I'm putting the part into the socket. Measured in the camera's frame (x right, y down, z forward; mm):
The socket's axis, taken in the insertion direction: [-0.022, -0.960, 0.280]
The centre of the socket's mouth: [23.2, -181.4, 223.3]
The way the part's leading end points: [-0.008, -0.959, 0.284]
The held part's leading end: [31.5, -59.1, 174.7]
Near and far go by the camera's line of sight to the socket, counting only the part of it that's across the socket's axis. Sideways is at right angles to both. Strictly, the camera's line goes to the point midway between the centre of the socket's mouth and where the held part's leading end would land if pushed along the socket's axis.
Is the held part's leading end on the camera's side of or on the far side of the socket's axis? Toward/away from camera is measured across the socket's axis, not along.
Camera's side
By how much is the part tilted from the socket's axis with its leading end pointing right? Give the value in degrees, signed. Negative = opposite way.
+1
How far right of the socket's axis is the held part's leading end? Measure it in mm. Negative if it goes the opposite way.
+8
